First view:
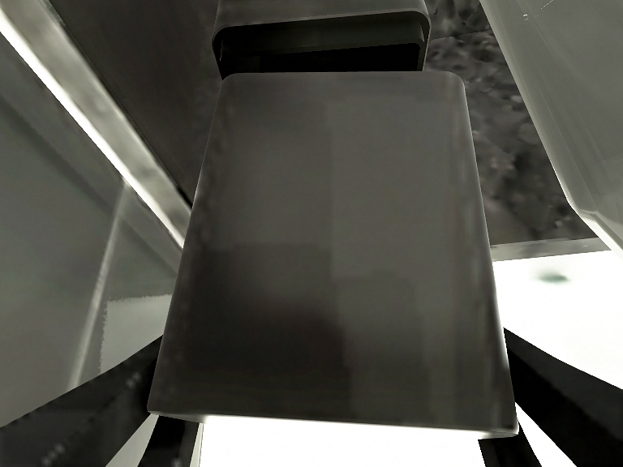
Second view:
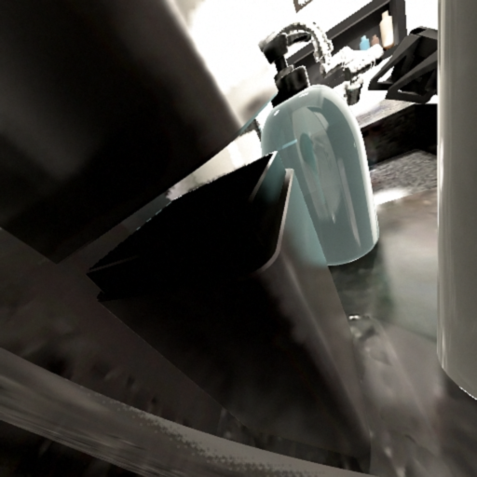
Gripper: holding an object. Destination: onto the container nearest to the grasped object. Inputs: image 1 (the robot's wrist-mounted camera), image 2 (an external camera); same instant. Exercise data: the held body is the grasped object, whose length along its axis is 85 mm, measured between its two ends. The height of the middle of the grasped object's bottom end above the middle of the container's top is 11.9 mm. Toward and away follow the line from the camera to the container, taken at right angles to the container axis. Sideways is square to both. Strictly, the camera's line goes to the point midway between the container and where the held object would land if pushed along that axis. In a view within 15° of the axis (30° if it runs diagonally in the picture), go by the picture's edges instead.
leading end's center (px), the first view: (339, 151)
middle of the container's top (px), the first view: (325, 124)
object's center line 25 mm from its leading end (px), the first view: (337, 215)
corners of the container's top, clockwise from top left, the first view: (217, 51), (427, 35), (401, 175), (255, 184)
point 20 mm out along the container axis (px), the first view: (328, 167)
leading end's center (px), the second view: (177, 171)
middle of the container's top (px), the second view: (190, 205)
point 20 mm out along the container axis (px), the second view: (156, 152)
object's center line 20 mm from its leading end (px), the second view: (128, 110)
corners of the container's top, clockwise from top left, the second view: (79, 275), (176, 197), (278, 149), (235, 229)
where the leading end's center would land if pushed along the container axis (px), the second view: (197, 203)
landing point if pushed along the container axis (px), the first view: (337, 126)
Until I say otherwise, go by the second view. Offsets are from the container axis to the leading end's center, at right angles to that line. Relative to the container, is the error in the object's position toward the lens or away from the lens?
Toward the lens
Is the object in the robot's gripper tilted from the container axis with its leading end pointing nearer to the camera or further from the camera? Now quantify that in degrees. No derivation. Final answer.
0.5° further
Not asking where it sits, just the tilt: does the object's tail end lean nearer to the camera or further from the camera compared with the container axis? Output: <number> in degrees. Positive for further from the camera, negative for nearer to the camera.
-0.5
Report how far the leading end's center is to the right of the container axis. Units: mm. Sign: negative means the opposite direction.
2.3
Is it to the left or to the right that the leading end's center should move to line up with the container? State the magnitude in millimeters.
2.3 mm left
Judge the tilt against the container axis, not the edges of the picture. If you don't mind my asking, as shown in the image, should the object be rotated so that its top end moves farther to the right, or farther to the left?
Its top end should move 7.0° farther to the right.
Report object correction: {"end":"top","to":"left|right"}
{"end":"top","to":"right"}
